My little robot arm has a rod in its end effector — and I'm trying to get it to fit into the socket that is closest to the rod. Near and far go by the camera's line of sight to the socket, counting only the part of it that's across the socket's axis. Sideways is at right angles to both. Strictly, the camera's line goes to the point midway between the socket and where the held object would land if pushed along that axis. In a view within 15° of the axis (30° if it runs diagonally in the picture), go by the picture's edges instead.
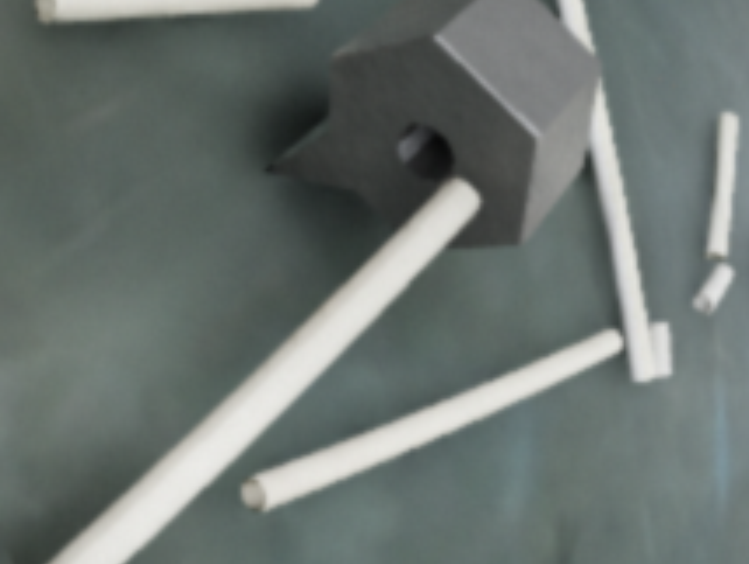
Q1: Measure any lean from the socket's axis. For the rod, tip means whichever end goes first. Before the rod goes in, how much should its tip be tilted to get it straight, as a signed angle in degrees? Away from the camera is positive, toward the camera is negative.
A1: +11°

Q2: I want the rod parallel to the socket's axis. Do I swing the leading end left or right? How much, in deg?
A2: left, 1 degree
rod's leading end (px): x=463, y=194
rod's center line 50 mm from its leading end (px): x=185, y=471
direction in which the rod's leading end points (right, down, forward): [0.69, -0.56, 0.46]
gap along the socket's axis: 1.4 mm
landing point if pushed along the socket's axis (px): x=468, y=188
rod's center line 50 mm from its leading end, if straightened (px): x=217, y=457
